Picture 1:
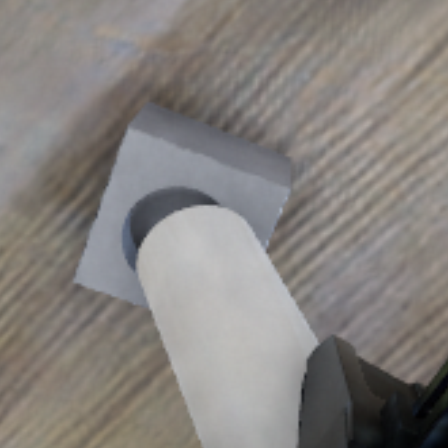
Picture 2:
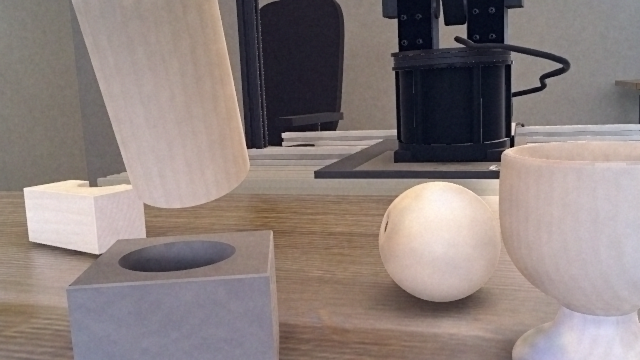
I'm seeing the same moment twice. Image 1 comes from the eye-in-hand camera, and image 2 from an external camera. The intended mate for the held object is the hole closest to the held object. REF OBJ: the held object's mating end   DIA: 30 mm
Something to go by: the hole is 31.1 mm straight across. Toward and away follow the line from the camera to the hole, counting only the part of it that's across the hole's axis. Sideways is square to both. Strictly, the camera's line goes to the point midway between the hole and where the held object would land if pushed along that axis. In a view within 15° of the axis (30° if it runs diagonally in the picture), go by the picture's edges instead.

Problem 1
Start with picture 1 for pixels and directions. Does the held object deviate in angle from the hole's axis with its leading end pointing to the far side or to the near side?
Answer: Near side
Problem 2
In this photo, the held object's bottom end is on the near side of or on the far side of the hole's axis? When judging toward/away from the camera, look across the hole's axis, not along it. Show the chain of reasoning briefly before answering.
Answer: Picture 1: leading end at [197, 257], hole at [179, 241]
Picture 2: leading end at [191, 174], hole at [178, 254]
Let g be the gap along the axis, d the offset away from picture 1's camera, and s the offset to the right in picture 1
s ≈ 5.8 mm
In picture 1 it looks 2.2 mm out along the axis: 0.36 g + 0.93 d - 0.03 s = 2.2
In picture 2 it looks 20.1 mm out along the axis: 0.97 g + 0.03 d - 0.25 s = 20.1
Solving: g = 22.4 mm, d = -6.1 mm
So: Near side
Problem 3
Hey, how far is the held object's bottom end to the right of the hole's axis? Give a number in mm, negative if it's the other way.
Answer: 5.8
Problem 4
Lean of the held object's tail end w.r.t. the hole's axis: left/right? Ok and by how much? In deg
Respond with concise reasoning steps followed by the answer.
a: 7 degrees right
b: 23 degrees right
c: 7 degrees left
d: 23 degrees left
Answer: Leading end at [197, 257]
50 mm back along its center line: [259, 387]
If it were straight, that would be at [171, 346]
The difference has a component of 98.8 px right
At about 4.98 px/mm, that's 98.8 / 4.98 = 19.8 mm
Its tail end leans asin(19.8 / 50) = 23° that way, so its leading end points left
So: b
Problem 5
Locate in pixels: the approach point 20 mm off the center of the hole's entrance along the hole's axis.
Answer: [169, 268]
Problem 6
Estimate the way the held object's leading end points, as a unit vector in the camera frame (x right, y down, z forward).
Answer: [-0.38, -0.51, 0.77]
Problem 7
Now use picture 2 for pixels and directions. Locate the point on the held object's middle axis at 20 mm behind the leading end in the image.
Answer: [173, 104]
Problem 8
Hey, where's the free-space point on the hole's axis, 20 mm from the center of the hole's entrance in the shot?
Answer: [171, 181]
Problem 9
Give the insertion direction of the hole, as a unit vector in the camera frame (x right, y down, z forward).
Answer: [0.05, 0.99, 0.15]
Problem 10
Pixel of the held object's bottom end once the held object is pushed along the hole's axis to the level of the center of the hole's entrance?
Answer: [198, 258]
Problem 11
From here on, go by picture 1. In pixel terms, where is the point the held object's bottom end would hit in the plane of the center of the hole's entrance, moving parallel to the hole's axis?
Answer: [206, 228]
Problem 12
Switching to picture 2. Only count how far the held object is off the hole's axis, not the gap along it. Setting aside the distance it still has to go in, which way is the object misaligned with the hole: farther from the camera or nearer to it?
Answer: Nearer
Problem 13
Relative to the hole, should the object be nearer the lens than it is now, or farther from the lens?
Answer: Farther
